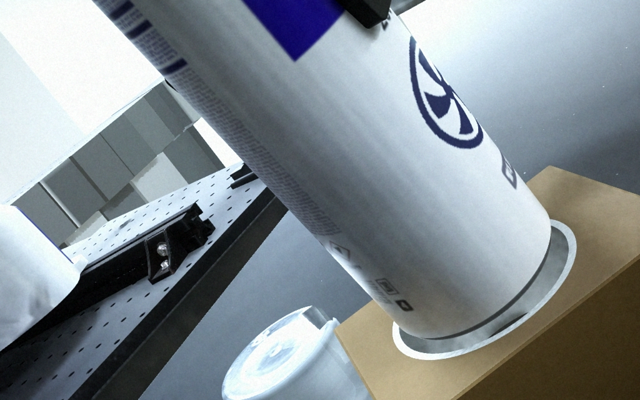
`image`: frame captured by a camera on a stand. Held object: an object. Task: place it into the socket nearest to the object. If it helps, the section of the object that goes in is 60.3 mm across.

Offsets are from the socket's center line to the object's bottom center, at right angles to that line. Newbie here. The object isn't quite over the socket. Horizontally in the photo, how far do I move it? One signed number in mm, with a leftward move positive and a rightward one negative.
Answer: +1 mm

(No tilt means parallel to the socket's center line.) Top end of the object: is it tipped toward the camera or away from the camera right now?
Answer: toward

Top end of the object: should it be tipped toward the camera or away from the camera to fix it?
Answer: away

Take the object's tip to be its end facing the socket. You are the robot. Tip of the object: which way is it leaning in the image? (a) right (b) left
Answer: a
